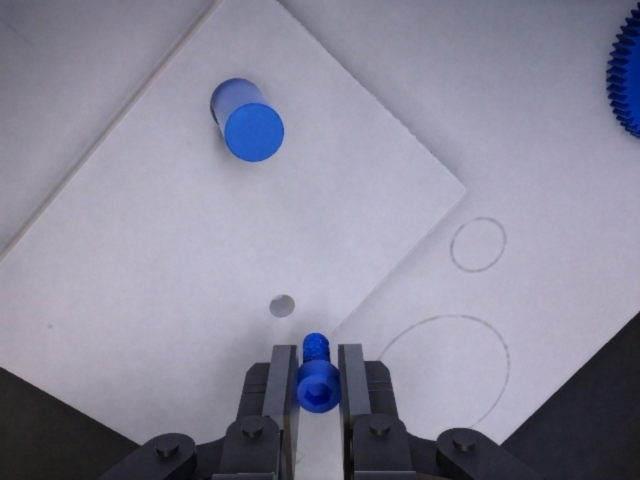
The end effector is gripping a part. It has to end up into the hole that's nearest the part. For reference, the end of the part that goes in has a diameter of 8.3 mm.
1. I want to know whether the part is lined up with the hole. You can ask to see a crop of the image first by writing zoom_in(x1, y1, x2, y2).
zoom_in(250, 270, 410, 430)
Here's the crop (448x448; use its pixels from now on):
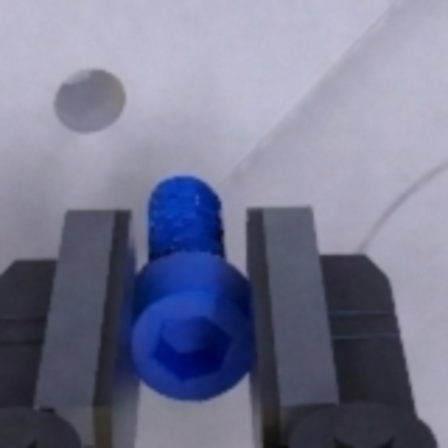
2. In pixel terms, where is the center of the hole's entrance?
(90, 101)
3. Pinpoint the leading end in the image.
(184, 207)
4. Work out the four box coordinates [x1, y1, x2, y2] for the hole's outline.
[55, 70, 124, 133]
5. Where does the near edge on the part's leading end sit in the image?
(172, 175)
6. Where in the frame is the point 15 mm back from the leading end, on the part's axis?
(189, 276)
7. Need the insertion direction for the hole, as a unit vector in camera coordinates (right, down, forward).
[-0.22, -0.38, 0.90]
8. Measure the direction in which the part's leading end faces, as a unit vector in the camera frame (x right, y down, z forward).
[-0.04, -0.35, 0.94]
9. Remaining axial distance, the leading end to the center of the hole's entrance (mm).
31.9 mm
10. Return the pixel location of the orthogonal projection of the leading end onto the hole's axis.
(139, 233)
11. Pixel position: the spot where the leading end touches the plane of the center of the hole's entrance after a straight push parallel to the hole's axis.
(130, 78)
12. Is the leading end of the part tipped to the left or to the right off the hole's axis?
Right
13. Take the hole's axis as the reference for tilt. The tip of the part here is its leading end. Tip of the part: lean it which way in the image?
Left
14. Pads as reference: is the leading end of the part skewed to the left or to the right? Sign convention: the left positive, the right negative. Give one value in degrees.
3
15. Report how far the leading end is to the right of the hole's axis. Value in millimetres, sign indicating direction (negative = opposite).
5.8
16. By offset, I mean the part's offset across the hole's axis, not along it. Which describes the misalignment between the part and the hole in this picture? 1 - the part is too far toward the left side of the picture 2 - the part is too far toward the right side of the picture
2
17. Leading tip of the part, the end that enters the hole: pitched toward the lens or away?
Away
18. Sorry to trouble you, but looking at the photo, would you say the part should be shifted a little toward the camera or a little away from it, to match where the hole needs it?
away
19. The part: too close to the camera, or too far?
Too close
